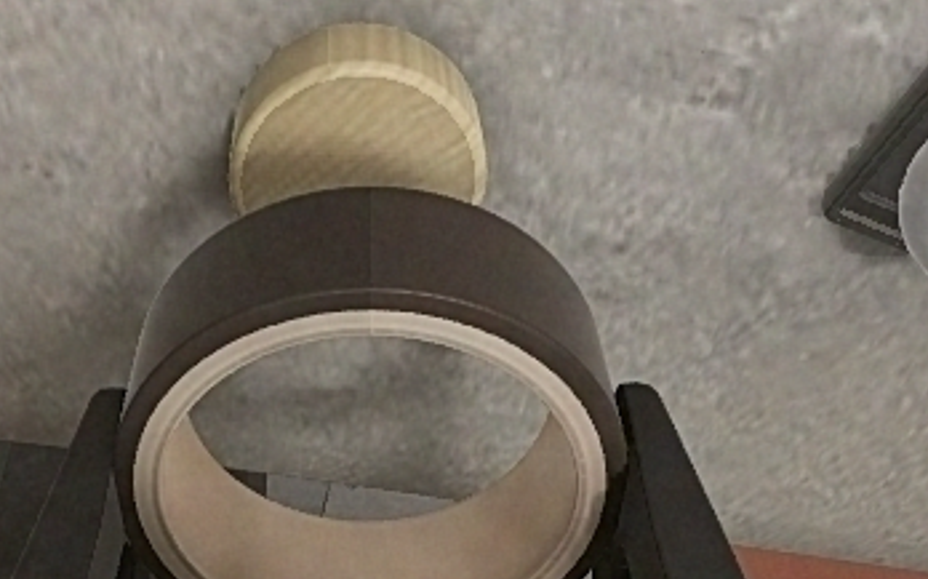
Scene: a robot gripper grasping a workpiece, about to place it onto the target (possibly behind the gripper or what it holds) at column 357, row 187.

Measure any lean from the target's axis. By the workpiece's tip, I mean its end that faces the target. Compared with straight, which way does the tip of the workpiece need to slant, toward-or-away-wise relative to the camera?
Toward the camera
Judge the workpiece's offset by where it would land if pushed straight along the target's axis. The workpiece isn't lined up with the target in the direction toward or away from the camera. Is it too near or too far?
Too far
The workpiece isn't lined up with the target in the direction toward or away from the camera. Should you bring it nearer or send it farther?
Nearer
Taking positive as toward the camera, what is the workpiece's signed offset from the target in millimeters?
-4.5 mm
